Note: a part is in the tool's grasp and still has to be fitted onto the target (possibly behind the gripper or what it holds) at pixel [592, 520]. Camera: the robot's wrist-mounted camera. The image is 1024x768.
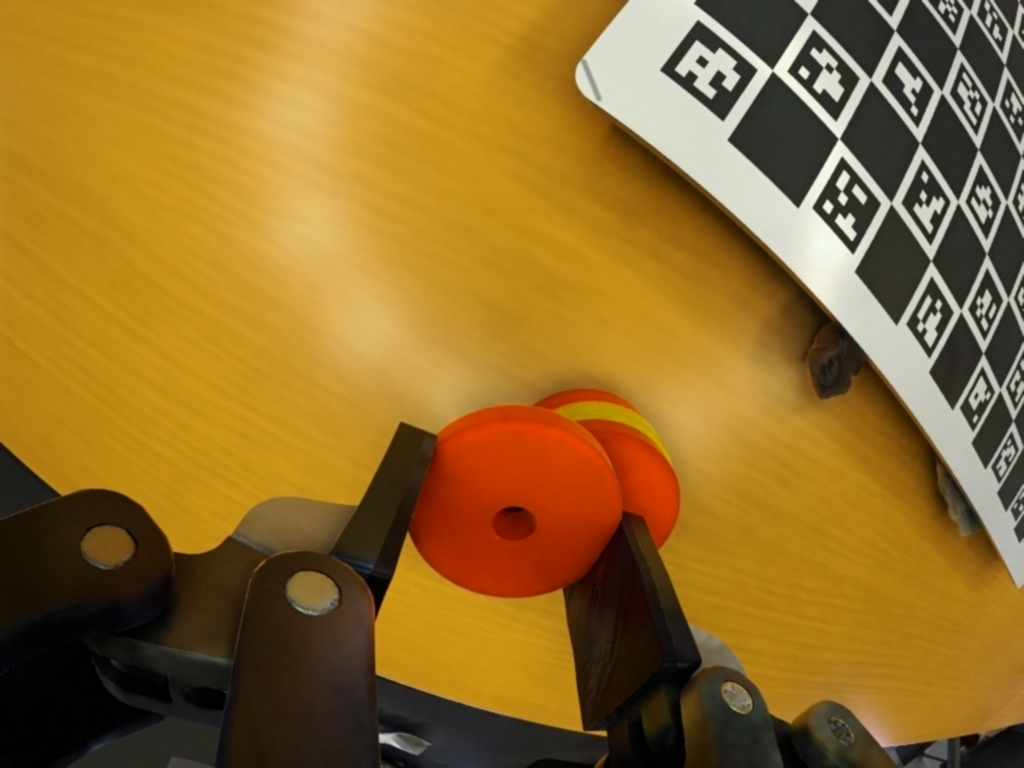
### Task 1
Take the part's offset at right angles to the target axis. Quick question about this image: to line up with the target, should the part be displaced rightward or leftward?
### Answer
It should be displaced rightward.

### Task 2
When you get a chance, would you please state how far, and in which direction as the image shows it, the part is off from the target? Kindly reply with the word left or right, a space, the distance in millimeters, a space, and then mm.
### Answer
left 14.6 mm

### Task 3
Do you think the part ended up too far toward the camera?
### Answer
Yes

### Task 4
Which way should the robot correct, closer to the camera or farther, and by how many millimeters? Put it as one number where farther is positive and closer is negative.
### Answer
+10.5 mm

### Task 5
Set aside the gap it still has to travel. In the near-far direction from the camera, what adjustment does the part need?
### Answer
Move it farther from the camera.
